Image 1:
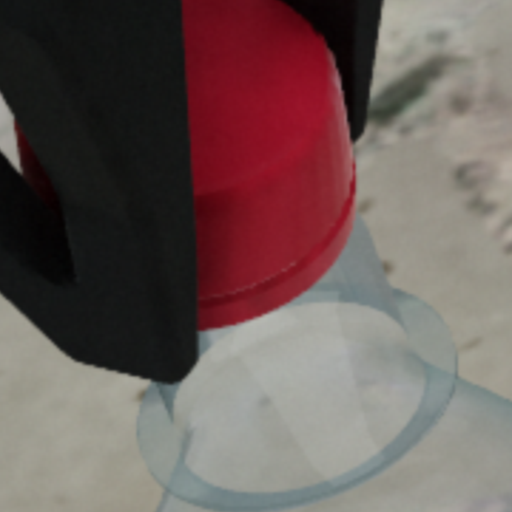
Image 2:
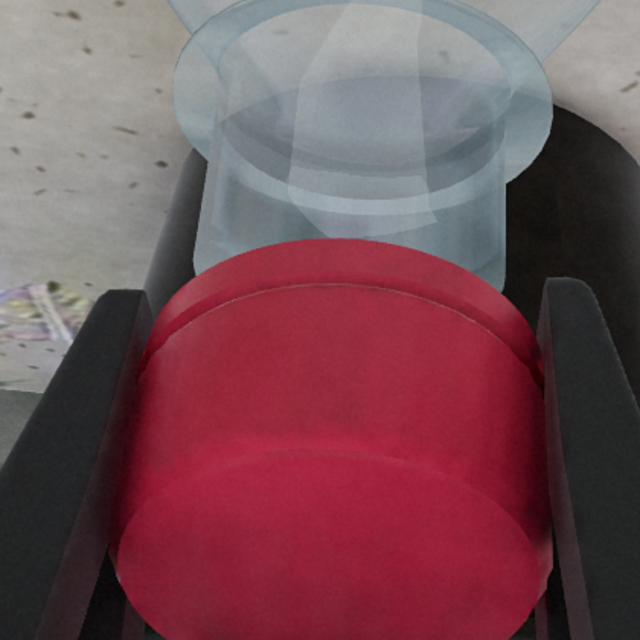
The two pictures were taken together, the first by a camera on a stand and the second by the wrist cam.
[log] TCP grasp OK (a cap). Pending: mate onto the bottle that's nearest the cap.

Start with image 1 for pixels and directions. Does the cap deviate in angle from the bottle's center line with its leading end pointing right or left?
left
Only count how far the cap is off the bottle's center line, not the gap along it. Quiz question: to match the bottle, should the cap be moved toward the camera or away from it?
Toward it
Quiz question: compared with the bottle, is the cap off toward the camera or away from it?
Away from it
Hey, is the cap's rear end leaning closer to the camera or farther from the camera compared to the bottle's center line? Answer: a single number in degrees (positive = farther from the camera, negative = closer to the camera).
-11
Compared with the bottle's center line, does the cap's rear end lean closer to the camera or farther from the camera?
closer
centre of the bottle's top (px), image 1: (248, 273)
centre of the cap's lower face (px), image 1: (194, 211)
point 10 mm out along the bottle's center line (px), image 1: (218, 196)
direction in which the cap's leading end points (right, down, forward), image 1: [0.05, 0.66, 0.75]
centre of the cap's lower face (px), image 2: (345, 379)
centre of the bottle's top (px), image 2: (349, 274)
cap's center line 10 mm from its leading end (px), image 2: (336, 486)
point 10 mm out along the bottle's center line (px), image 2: (339, 390)
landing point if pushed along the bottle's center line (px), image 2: (351, 299)
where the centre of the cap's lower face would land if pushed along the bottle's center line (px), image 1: (216, 266)
